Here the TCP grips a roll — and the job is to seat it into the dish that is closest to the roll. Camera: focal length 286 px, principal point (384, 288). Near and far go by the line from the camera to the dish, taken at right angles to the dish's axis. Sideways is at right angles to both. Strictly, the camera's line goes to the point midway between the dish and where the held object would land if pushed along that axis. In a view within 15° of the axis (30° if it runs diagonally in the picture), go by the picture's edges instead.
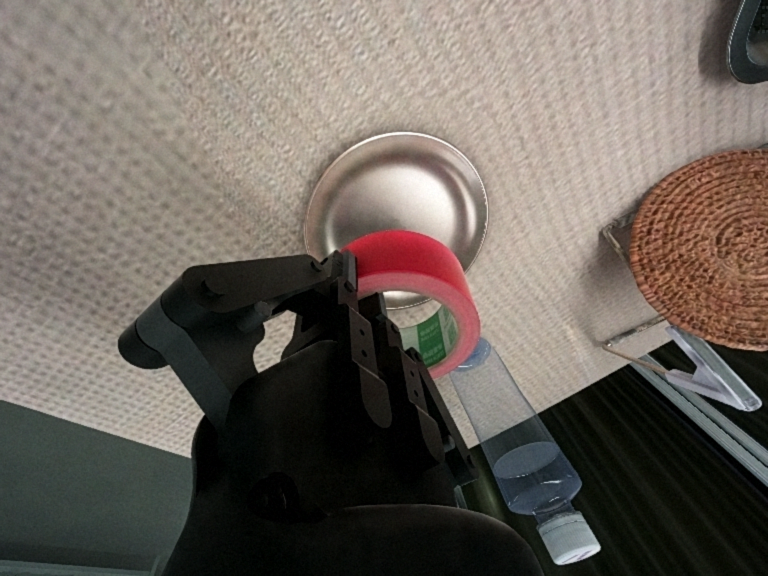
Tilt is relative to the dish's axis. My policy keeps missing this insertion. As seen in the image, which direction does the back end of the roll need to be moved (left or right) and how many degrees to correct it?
Right, 11 degrees
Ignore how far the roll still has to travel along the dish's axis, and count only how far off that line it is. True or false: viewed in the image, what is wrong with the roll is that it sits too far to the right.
False
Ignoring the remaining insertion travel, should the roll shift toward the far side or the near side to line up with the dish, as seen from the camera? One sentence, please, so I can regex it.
It should shift toward the near side.
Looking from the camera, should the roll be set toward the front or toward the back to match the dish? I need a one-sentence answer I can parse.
It should be set toward the front.
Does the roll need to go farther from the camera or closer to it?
Closer to the camera, by 27 mm.
